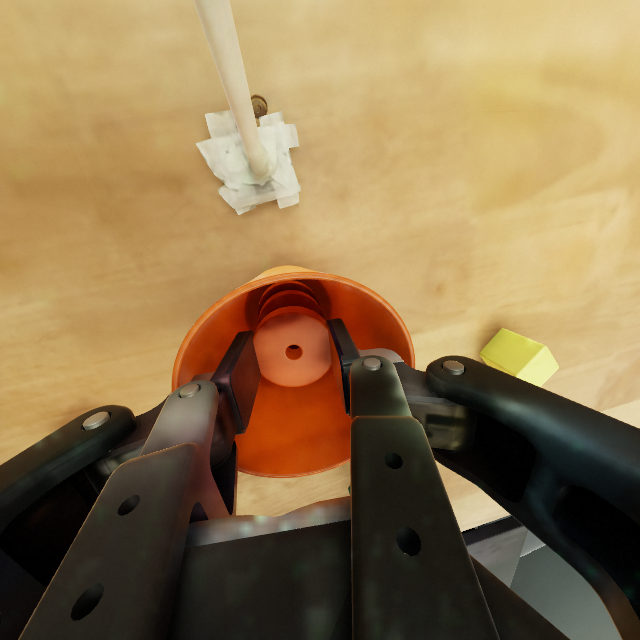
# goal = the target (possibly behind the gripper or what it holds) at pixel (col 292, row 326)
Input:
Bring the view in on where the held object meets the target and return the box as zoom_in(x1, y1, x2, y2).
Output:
zoom_in(210, 260, 350, 400)
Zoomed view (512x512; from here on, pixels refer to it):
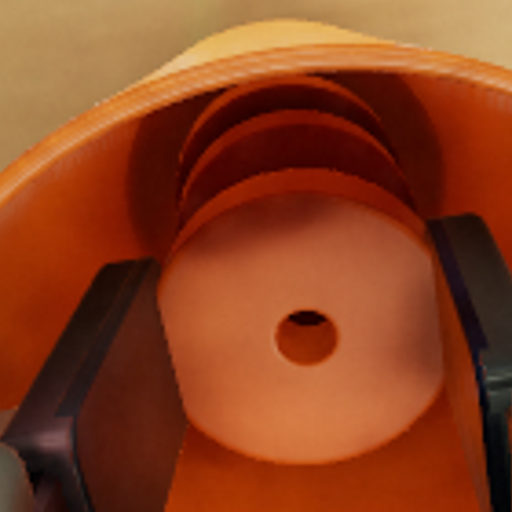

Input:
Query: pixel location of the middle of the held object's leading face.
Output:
(307, 301)

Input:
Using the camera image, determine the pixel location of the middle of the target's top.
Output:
(301, 242)

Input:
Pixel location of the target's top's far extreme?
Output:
(321, 348)

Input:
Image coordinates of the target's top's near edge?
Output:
(279, 124)

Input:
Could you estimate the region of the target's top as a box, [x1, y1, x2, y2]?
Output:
[175, 123, 420, 348]

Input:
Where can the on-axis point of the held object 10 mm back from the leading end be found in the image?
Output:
(306, 339)

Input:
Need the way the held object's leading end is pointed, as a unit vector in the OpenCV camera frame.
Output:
[-0.09, -0.36, 0.93]

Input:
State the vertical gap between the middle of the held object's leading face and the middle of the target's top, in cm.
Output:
2.0 cm

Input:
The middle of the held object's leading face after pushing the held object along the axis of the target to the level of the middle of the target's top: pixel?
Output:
(296, 242)

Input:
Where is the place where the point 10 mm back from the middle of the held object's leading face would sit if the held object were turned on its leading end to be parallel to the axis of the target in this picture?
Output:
(314, 338)

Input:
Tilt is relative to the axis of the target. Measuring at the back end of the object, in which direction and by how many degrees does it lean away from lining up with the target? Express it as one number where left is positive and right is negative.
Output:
+6°
